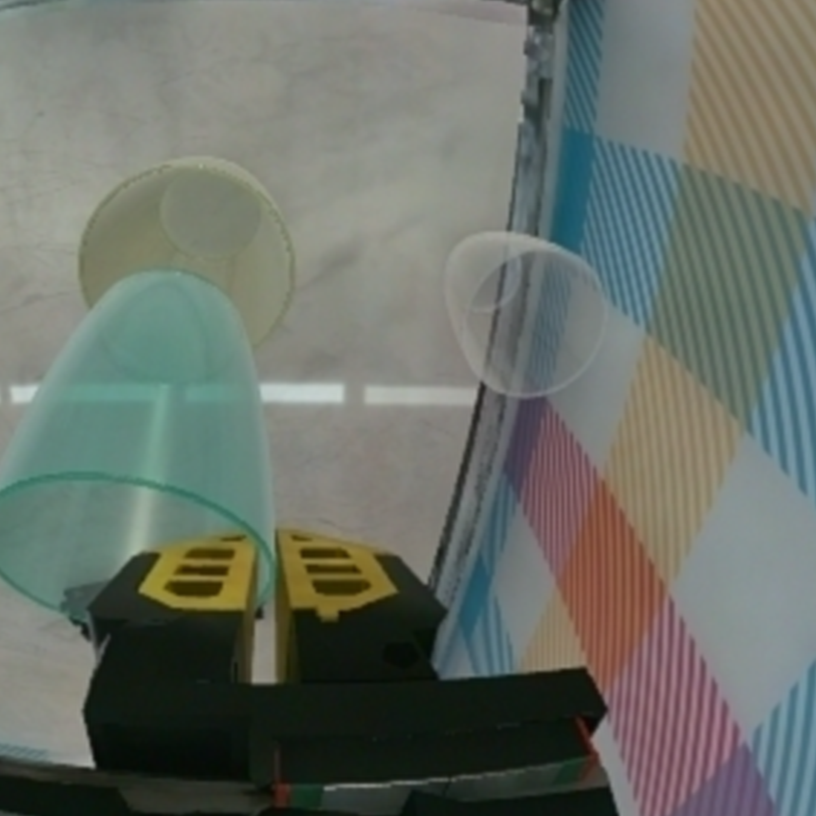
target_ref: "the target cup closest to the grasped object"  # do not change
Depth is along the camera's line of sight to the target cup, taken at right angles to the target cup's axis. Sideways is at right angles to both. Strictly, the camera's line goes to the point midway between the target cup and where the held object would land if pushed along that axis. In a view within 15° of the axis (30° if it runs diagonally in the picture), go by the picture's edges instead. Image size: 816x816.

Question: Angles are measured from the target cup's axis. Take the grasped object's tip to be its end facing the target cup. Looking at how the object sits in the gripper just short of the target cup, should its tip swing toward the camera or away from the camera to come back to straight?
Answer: Its tip should swing 14.8° away from the camera.

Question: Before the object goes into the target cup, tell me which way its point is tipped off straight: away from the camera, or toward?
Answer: Toward

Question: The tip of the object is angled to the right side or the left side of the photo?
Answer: It is angled to the left side.

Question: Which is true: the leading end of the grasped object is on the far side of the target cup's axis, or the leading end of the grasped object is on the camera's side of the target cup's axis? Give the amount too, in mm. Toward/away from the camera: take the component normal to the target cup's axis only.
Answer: Far side, 17.9 mm

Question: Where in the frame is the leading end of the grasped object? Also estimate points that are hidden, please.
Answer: (169, 327)

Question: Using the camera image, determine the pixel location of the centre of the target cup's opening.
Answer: (184, 273)

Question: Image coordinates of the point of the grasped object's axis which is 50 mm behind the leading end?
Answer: (148, 429)

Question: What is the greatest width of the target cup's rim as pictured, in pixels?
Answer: 209 px

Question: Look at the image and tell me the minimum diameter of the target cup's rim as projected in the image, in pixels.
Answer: 197 px

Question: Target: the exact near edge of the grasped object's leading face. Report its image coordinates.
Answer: (193, 270)

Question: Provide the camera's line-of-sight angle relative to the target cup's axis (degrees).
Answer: 18.4 degrees

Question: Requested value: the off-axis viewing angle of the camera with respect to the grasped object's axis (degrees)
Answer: 38.7 degrees

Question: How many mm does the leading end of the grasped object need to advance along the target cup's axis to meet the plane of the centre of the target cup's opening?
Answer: Can't tell exactly at this size: about 0 to 22 mm. A closer look would settle it.

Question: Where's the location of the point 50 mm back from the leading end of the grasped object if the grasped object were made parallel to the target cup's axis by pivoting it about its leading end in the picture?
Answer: (145, 392)

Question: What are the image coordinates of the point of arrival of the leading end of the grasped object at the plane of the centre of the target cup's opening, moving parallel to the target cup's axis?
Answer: (172, 318)
